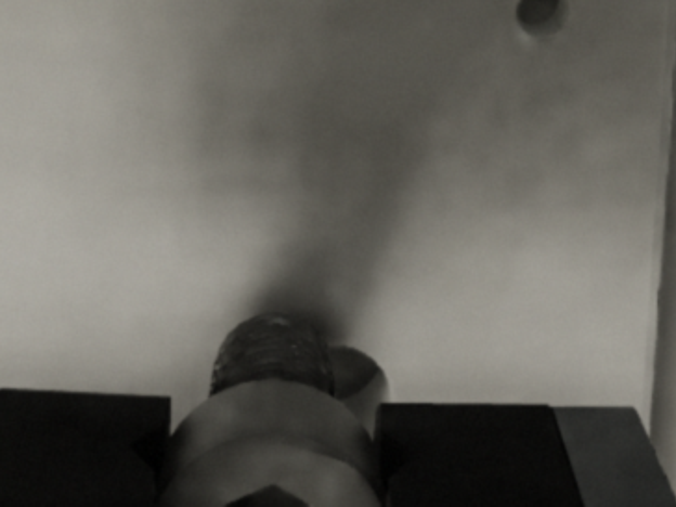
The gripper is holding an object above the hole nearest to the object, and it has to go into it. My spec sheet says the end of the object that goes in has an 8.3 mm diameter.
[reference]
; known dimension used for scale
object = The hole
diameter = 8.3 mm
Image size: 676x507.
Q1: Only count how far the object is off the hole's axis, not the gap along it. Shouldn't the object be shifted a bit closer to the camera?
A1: No

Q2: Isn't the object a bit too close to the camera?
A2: Yes

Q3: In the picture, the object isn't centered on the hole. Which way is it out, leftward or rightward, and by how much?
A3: Leftward, 4.1 mm

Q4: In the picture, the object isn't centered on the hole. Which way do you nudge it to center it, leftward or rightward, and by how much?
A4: Rightward, 4.1 mm

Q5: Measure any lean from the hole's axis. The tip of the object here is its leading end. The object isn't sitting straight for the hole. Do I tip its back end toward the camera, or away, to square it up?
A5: Away

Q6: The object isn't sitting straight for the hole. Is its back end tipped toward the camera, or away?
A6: Toward

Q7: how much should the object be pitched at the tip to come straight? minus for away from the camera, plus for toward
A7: +7°
